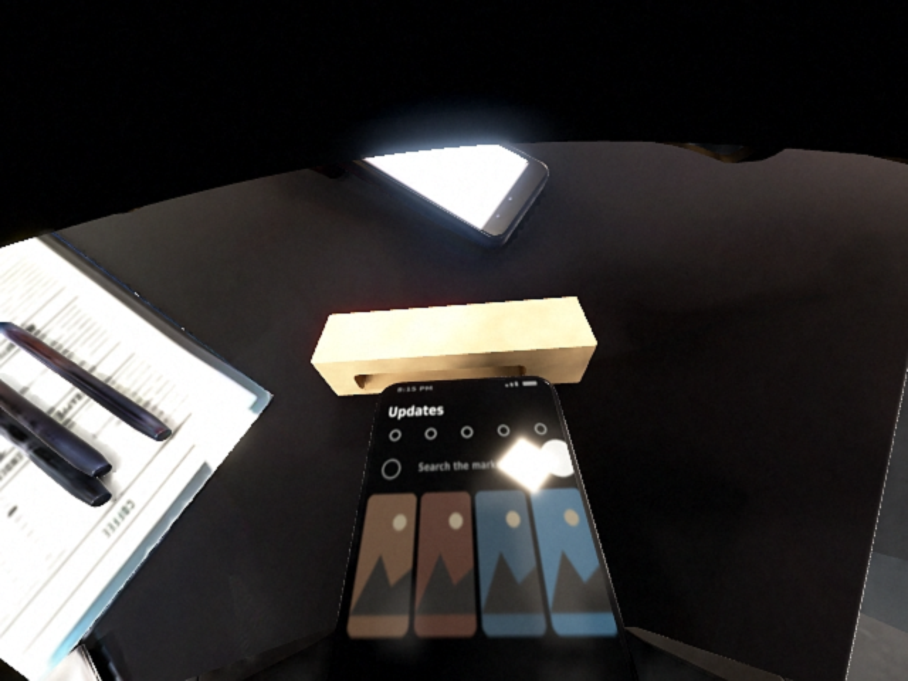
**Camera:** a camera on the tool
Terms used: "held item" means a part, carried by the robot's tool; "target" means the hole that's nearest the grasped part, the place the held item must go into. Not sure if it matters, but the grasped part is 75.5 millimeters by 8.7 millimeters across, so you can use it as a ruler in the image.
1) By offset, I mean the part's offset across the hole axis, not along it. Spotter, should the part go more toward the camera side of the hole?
No
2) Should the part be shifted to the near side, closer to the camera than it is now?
No
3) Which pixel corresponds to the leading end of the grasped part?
(464, 381)
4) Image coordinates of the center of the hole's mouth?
(439, 378)
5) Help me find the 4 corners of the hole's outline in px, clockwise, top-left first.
(351, 375), (527, 364), (524, 380), (360, 389)
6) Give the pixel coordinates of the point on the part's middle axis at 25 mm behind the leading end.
(467, 437)
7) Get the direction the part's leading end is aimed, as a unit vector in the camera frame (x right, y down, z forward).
[-0.01, -0.76, 0.65]
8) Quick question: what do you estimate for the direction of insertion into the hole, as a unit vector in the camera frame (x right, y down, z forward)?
[-0.01, -0.76, 0.66]
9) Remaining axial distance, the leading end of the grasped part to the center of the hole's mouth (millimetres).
5 mm
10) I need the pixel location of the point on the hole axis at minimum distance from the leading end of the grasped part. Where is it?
(438, 386)
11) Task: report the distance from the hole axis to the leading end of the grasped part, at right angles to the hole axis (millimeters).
12
